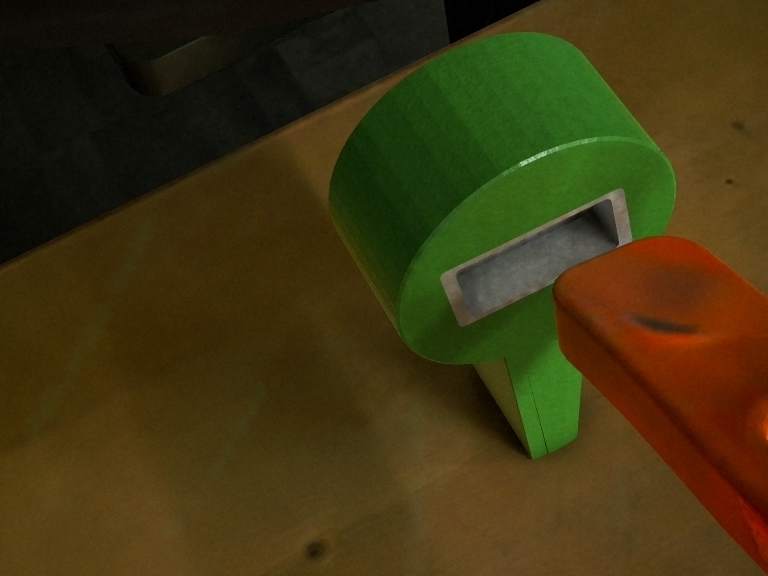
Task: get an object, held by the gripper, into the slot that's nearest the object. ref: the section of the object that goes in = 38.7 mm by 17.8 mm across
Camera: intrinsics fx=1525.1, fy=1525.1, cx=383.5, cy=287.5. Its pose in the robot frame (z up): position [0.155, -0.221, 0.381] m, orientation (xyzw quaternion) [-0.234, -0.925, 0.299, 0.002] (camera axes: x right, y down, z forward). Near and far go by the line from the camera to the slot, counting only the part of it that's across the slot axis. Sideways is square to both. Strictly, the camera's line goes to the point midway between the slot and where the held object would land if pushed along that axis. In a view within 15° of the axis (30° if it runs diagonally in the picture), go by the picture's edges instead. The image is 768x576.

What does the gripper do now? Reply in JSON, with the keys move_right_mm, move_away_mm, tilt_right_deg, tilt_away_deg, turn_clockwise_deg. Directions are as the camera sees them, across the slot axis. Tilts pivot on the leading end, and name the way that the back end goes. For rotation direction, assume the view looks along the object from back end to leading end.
{"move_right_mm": -9.8, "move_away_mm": 3.5, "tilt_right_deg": -8, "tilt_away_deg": 11, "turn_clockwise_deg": -10}

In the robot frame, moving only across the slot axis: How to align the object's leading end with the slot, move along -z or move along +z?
-z

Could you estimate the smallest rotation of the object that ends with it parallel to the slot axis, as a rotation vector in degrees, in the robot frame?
[-13, 0, -4]

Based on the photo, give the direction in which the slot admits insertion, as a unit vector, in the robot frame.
[0.00, -1.00, 0.00]

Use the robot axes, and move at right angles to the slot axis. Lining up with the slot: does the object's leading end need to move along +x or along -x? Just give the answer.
+x

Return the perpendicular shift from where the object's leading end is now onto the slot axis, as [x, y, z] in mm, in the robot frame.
[8.3, 0.0, -6.2]

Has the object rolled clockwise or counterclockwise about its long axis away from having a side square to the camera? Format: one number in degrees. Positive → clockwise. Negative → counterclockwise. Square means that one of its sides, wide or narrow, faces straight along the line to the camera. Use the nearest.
35
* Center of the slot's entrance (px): [539, 258]
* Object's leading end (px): [607, 278]
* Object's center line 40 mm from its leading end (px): [720, 384]
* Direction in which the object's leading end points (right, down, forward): [-0.46, -0.54, 0.71]
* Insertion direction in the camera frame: [-0.43, -0.71, 0.55]
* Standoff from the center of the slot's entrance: 16.3 mm
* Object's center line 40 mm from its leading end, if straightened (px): [708, 417]
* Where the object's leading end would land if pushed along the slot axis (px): [570, 227]
